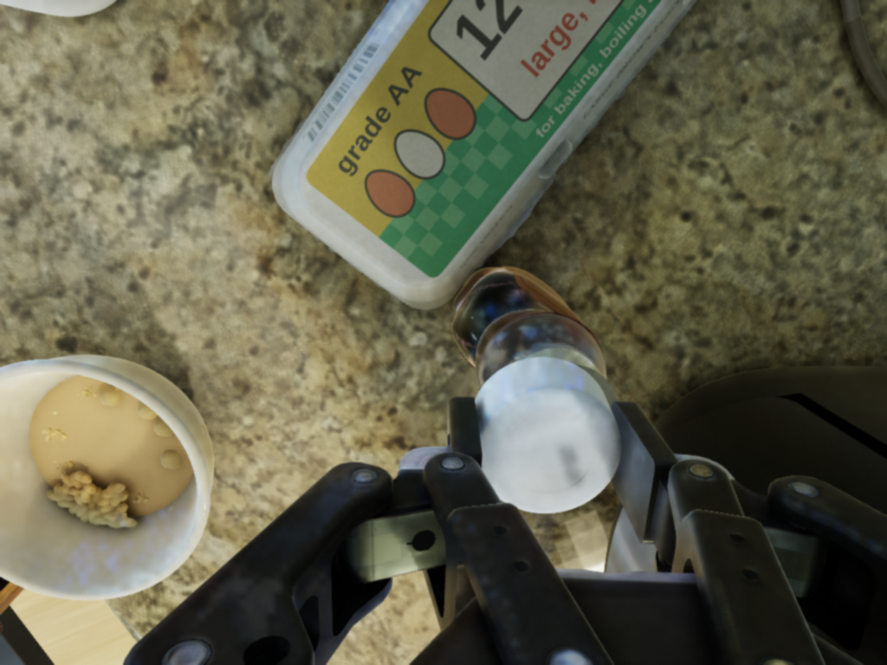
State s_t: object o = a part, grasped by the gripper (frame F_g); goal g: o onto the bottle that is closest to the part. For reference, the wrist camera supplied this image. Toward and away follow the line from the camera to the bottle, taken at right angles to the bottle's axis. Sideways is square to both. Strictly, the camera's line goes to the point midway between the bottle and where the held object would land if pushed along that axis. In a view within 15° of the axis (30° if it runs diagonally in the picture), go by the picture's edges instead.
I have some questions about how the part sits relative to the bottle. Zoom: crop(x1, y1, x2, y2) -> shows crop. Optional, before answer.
crop(380, 260, 660, 540)
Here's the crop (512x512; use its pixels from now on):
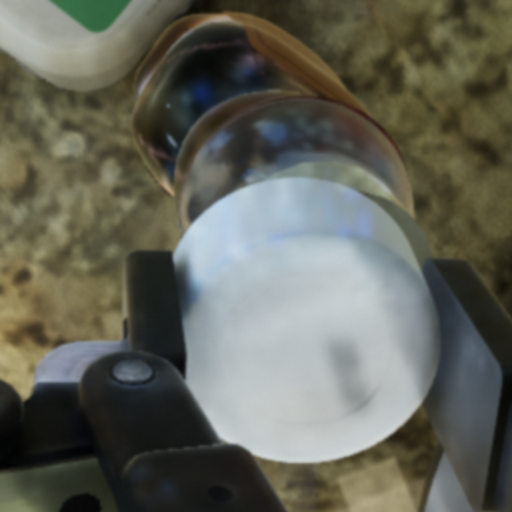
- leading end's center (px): (291, 294)
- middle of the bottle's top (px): (336, 282)
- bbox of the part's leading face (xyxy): [165, 176, 418, 403]
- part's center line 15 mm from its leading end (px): (303, 339)
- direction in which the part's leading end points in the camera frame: [0.03, -0.31, 0.95]
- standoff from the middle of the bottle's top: 15.9 mm
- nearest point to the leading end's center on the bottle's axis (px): (360, 323)
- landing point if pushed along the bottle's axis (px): (272, 255)
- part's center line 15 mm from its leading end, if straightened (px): (311, 337)
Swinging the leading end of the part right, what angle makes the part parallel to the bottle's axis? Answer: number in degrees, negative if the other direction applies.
-4
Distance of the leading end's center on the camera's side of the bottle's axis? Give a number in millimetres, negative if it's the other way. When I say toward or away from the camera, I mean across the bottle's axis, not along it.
10.4
